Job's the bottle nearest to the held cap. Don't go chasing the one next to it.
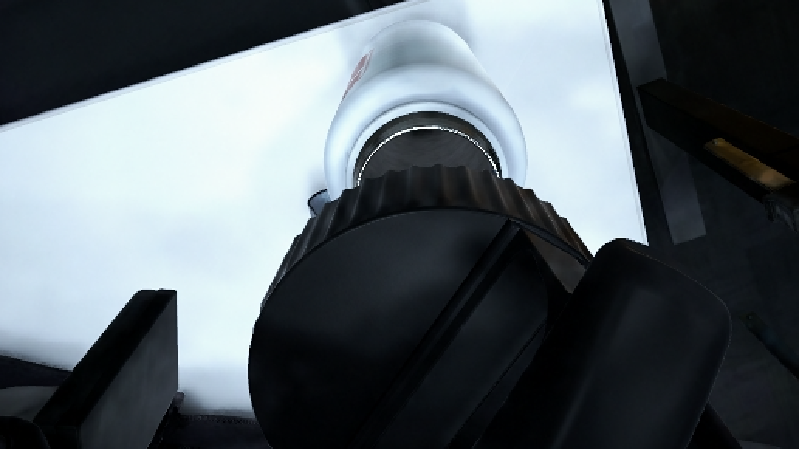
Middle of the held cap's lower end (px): (436, 314)
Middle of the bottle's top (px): (428, 196)
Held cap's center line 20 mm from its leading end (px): (440, 375)
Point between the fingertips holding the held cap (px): (401, 312)
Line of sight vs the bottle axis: 22 deg
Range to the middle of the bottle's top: 23.7 cm
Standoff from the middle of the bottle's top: 10.72 cm
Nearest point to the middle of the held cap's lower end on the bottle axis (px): (446, 377)
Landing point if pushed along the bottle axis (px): (422, 157)
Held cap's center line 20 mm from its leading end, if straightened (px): (441, 375)
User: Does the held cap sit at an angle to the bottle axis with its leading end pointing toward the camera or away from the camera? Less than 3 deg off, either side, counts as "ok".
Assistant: ok
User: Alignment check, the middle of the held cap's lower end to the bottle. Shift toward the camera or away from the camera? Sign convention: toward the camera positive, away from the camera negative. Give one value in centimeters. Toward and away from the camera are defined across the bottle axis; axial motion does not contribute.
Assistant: -1.63
